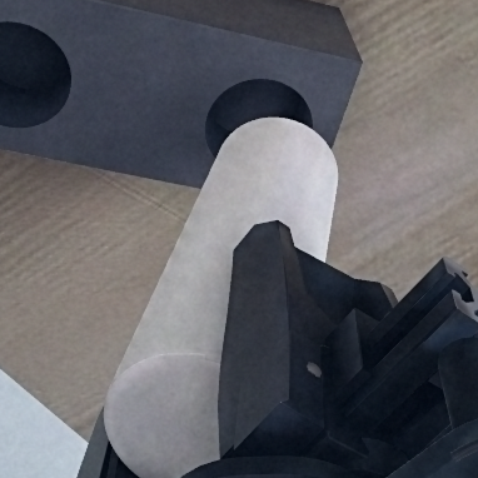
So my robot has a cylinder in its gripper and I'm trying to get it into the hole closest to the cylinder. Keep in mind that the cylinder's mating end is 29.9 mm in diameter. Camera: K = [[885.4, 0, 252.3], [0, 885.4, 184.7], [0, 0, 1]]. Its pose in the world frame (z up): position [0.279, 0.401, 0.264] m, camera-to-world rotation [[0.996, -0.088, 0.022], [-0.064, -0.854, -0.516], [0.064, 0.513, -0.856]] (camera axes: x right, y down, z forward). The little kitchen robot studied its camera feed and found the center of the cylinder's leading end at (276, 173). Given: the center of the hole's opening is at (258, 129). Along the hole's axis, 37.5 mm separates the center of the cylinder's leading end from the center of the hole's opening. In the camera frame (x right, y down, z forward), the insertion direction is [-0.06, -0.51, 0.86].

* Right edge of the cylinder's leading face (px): (337, 169)
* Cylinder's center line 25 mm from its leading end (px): (261, 225)
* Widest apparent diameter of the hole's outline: 108 px
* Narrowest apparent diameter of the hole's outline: 96 px
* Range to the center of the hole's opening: 24.8 cm
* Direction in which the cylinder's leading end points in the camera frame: [0.16, -0.45, 0.88]
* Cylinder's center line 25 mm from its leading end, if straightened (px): (286, 232)
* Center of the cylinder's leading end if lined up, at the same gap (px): (269, 199)
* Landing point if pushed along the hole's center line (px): (264, 105)
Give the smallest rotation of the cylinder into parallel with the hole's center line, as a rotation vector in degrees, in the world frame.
[4, 13, 0]
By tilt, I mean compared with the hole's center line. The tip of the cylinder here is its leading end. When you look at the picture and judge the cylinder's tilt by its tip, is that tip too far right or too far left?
The tip is too far right.
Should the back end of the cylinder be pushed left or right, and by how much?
Right, 12.1°
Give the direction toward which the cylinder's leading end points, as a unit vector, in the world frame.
[0.22, -0.08, -0.97]
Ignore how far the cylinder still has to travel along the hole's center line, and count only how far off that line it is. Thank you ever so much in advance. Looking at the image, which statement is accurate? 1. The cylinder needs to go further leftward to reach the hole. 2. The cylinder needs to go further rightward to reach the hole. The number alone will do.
1
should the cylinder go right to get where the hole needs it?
no
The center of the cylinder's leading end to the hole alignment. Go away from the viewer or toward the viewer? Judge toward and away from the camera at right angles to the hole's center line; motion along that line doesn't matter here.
Away
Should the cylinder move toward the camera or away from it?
away
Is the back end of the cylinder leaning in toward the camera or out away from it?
toward
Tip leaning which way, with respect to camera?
Away from the camera.
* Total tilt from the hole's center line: 13.3°
